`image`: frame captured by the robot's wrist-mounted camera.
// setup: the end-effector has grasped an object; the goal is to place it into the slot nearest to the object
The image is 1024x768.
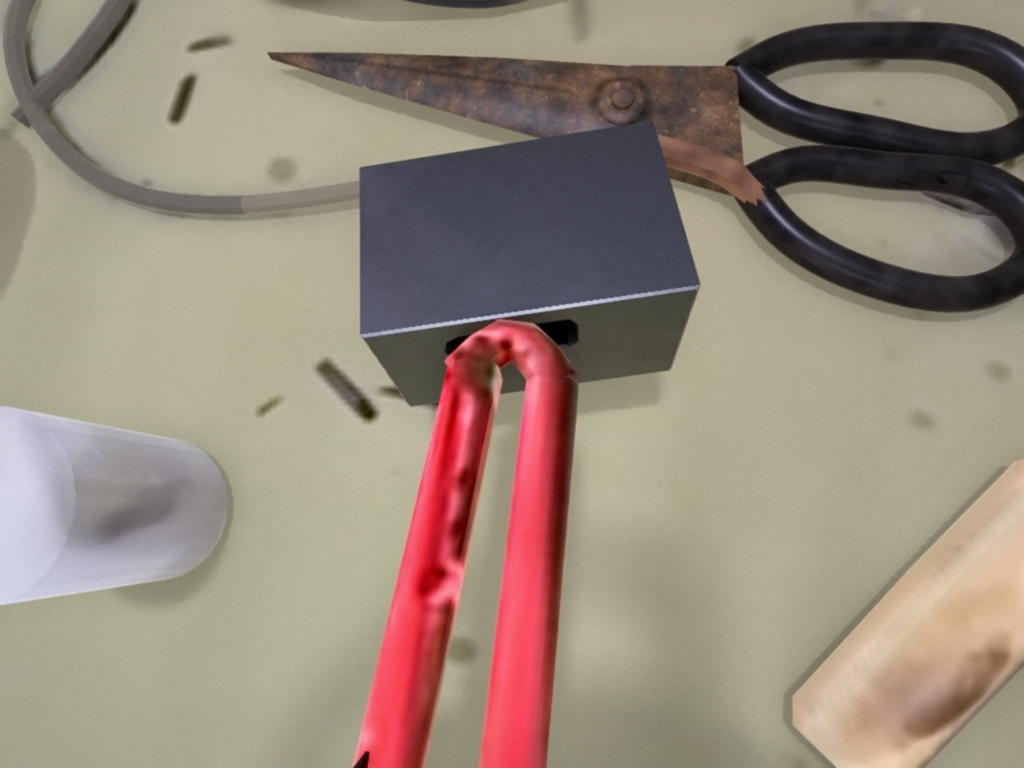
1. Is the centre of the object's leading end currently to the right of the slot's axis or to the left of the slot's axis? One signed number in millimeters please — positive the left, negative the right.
-1.5

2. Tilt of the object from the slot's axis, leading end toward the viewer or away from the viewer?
Toward

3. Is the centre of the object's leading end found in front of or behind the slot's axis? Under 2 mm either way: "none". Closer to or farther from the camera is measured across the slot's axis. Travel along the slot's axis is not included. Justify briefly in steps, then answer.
Leading end at [517, 323], slot at [511, 342]
Gap along the axis ≈ 1.4 mm
Pushed straight in, it lands at [516, 315]
Its miss has a component of 25.5 px toward the viewer
Scale that way ≈ 2.86 px/mm
Offset = 25.5 / 2.86 = 8.9 mm
Final answer: In front

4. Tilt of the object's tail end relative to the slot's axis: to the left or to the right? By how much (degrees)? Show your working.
Leading end at [517, 323]
50 mm back along its center line: [462, 650]
If it were straight, that would be at [560, 652]
The difference has a component of 98.4 px to the left
At about 7.55 px/mm, that's 98.4 / 7.55 = 13.0 mm
Its tail end leans asin(13.0 / 50) = 15° that way, so its leading end points to the right
Final answer: Left, 15°

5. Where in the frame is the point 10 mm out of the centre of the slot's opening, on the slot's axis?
[517, 392]
